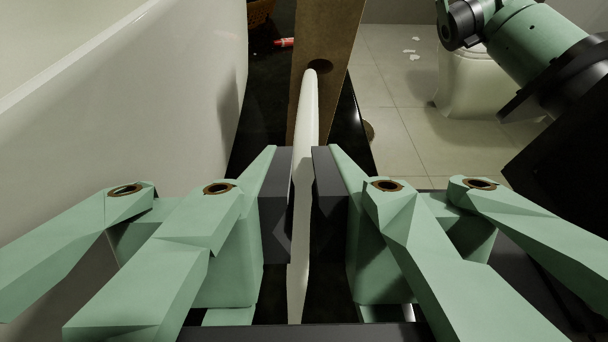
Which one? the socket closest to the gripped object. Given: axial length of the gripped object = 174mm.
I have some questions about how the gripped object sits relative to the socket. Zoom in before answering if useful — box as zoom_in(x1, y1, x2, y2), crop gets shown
zoom_in(240, 20, 380, 160)
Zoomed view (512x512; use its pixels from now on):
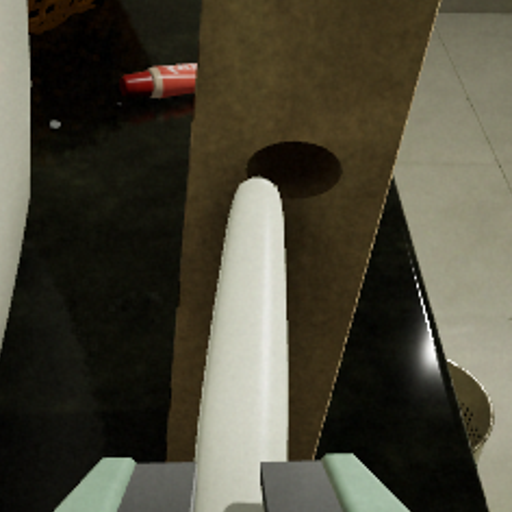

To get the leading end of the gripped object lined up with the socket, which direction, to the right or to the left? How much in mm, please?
Right, 5 mm

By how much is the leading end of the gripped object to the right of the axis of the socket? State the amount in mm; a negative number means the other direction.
-5

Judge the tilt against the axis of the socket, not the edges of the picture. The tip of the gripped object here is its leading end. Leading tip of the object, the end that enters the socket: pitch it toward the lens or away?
Away

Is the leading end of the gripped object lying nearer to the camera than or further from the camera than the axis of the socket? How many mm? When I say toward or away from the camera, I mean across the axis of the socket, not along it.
0 mm

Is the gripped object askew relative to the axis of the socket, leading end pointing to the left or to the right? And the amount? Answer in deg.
Right, 1 deg

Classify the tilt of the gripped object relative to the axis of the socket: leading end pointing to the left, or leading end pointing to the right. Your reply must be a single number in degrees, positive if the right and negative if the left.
1

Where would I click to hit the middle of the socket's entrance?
x=293, y=170

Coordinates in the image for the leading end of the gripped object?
x=258, y=178

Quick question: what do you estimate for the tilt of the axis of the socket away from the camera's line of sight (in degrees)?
26 deg

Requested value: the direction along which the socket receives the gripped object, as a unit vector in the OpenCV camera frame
[0.05, -0.78, 0.63]

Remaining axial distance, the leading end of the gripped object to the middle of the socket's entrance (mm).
3 mm

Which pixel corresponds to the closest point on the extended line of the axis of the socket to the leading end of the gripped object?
x=293, y=180

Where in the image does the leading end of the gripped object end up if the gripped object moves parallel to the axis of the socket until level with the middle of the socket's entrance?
x=259, y=168
